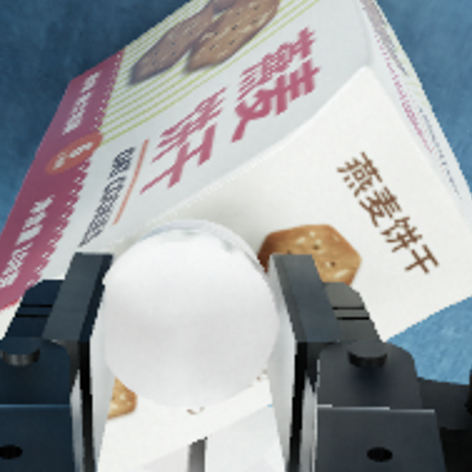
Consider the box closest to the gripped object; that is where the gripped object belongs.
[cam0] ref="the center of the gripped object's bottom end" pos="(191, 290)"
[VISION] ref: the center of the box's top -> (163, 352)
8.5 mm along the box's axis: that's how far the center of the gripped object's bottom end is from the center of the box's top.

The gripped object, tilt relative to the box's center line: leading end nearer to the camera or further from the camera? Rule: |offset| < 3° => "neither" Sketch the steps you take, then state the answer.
If it were straight, the gripped object would be seen about 34° from end-on
It's seen about 14° from end-on
Its rear end leans 34 - 14 = 20° nearer to the camera, so its leading end points further from the camera
So: Further
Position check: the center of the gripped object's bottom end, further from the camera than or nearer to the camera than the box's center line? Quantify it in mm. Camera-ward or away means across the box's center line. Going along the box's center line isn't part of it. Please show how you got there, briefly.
Leading end at (191, 290), box at (163, 352)
Gap along the axis ≈ 8.5 mm
Pushed straight on, it lands at (194, 265)
Its miss has a component of 90.5 px nearer to the camera
Scale that way ≈ 4.4 px/mm
Offset = 90.5 / 4.4 = 20.6 mm
So: 20.6 mm nearer
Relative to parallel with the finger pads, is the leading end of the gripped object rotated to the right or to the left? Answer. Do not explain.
Right
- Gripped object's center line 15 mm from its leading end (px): (187, 313)
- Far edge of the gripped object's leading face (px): (182, 360)
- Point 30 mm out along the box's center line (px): (148, 459)
